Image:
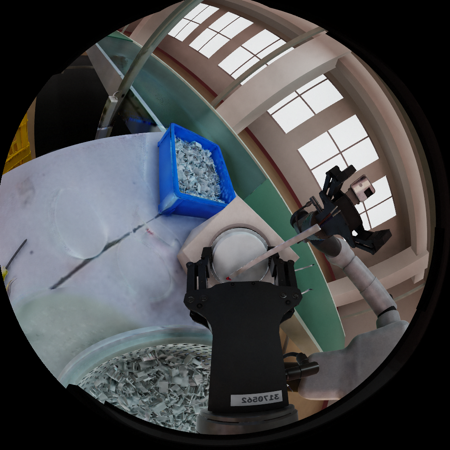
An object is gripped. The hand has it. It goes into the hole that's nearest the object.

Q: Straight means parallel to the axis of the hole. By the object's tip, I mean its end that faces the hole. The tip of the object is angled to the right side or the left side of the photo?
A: It is angled to the left side.
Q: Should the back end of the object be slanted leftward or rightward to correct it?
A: It should be slanted leftward.
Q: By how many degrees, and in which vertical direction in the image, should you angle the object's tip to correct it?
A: 4° down
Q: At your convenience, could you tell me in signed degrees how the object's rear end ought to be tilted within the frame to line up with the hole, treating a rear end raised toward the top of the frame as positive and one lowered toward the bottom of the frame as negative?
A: +4°
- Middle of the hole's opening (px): (239, 256)
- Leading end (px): (239, 259)
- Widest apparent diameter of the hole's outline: 60 px
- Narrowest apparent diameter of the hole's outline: 60 px
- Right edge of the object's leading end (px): (270, 258)
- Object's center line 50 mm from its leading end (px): (244, 267)
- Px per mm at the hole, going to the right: 0.8
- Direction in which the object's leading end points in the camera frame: [0.01, 0.08, 1.00]
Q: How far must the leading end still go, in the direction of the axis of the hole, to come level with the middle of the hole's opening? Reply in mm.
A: Unclear from nearly end-on: probably 3 to 23 mm. A look from the side would settle it.
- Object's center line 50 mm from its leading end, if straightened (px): (233, 263)
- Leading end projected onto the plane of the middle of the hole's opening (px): (240, 258)
